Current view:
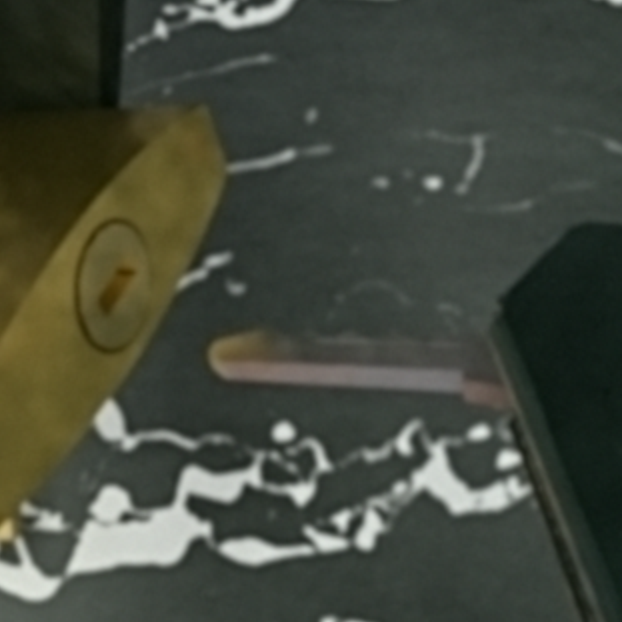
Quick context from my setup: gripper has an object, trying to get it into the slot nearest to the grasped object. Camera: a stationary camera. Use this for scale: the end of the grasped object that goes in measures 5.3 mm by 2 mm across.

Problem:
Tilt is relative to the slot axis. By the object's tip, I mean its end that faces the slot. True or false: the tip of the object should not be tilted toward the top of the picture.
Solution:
False
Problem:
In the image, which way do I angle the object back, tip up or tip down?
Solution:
Tip up
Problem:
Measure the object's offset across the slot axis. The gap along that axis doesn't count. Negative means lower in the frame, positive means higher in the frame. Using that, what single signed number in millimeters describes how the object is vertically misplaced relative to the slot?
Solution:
-5.2 mm
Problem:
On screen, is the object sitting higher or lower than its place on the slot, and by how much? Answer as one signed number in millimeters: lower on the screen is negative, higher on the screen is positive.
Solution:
-5.2 mm
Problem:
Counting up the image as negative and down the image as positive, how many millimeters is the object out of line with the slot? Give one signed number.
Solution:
+5.2 mm
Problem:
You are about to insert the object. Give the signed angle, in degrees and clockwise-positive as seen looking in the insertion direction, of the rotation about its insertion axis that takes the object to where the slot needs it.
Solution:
-11°
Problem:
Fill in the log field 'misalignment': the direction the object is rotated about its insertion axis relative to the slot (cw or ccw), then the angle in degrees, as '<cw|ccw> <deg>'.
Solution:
cw 11
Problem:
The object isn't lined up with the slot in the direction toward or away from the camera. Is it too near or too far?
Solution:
Too near
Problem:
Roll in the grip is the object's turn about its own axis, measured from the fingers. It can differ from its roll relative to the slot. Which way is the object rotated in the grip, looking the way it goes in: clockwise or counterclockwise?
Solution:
clockwise
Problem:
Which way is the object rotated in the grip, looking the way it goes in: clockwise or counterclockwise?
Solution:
clockwise
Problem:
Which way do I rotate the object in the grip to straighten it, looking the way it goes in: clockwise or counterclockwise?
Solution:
counterclockwise
